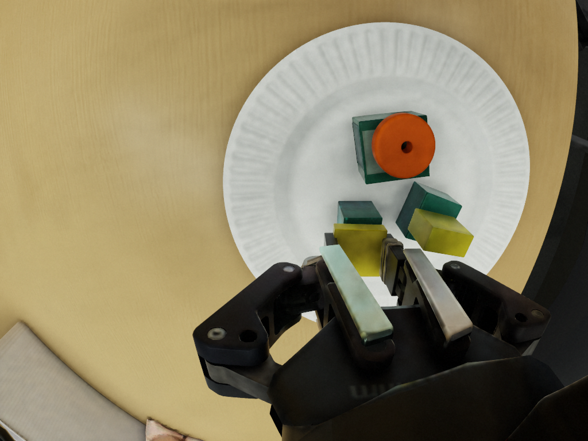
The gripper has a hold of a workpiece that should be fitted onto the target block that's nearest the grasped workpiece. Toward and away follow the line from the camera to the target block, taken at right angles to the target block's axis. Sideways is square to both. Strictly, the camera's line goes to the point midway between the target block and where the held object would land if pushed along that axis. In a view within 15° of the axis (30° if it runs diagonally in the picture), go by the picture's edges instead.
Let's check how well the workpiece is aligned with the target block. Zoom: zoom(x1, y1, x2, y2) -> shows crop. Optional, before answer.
zoom(300, 190, 400, 290)
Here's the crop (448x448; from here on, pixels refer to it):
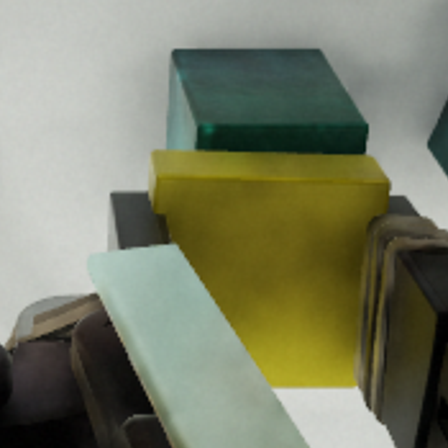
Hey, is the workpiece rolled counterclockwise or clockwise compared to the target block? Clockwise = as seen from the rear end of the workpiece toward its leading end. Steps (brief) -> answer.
Across its leading end, its midline runs from [141, 254] to [360, 258]
Matched to the target block, that would run from [141, 257] to [361, 255]
So it's rolled about 2° clockwise
=> clockwise
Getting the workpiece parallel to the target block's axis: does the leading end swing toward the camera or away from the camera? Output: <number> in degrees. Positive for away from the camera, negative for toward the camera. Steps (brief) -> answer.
Leading end at [253, 256]
10 mm back along its center line: [265, 290]
If it were straight, that would be at [266, 295]
The difference has a component of 5.3 px toward the camera
At about 6.25 px/mm, that's 5.3 / 6.25 = 0.8 mm
Its rear end leans asin(0.8 / 10) = 5° that way, so its leading end points away from the camera
=> -5
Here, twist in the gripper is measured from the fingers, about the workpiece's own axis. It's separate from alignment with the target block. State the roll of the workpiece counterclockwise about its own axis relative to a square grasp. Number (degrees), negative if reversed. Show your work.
Across its leading end, its midline runs from [141, 254] to [360, 258]
Square in the fingers, that would run from [141, 256] to [360, 256]
So it's rolled about 1° clockwise
=> -1
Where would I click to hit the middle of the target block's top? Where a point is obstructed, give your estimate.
[274, 240]
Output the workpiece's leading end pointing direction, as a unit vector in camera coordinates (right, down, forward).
[0.04, -0.36, 0.93]
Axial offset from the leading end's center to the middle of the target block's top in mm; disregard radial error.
2.8 mm
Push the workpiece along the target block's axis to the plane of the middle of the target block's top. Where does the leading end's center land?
[249, 246]
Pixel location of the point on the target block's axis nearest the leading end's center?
[278, 250]
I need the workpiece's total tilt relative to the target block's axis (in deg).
5
